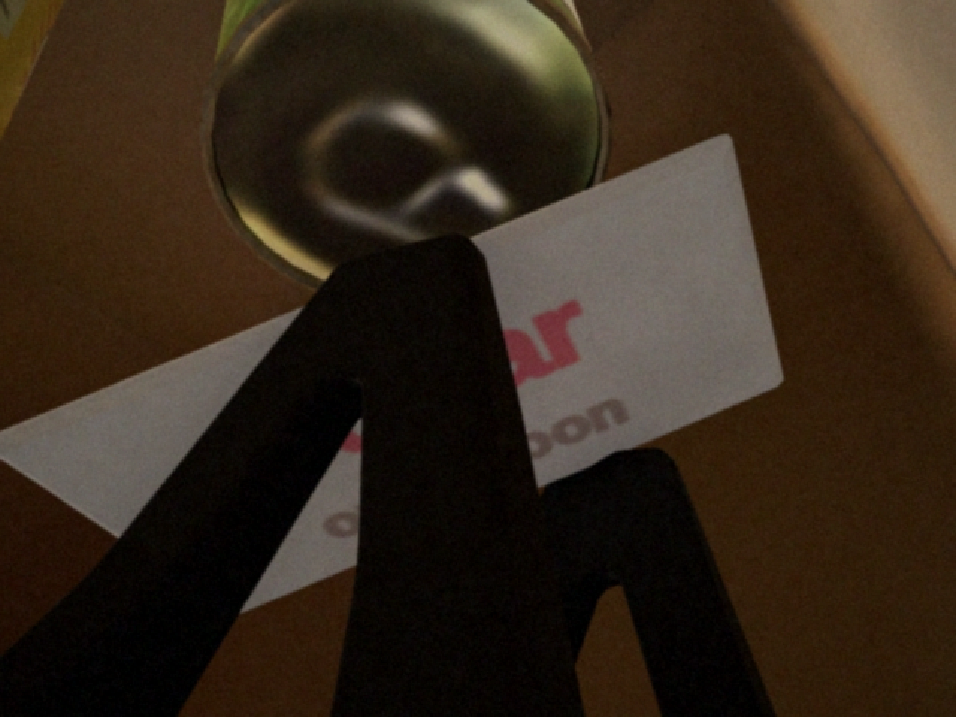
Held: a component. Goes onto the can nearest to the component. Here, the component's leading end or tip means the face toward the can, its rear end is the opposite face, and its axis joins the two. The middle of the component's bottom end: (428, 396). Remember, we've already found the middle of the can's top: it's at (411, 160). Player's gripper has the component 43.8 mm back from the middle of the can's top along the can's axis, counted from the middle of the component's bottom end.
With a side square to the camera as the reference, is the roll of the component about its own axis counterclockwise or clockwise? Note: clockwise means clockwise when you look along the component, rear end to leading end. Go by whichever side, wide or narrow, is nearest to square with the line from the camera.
counterclockwise
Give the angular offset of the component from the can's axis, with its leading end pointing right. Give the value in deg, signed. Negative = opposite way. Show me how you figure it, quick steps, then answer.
Leading end at (428, 396)
10 mm back along its center line: (449, 467)
If it were straight, that would be at (434, 469)
The difference has a component of 15.1 px right
At about 9.95 px/mm, that's 15.1 / 9.95 = 1.5 mm
Its rear end leans asin(1.5 / 10) = 9° that way, so its leading end points left
Answer: -9
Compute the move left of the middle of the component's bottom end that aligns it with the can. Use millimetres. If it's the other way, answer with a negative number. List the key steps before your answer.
Leading end at (428, 396), can at (411, 160)
Gap along the axis ≈ 43.8 mm
Pushed straight on, it lands at (409, 163)
Its miss has a component of 2.1 px left
Scale that way ≈ 7.17 px/mm
Offset = 2.1 / 7.17 = 0.3 mm
Answer: -0.3
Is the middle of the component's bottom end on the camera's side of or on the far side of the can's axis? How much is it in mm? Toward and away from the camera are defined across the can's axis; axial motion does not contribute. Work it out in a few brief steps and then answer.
Leading end at (428, 396), can at (411, 160)
Gap along the axis ≈ 43.8 mm
Pushed straight on, it lands at (409, 163)
Its miss has a component of 2.6 px away from the camera
Scale that way ≈ 6.06 px/mm
Offset = 2.6 / 6.06 = 0.4 mm
Answer: 0.4 mm to the far side
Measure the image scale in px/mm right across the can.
7.2
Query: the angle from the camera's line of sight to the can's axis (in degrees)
34
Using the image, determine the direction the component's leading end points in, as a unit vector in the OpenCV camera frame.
[-0.25, -0.70, 0.67]
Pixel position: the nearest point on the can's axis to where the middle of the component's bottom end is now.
(430, 393)
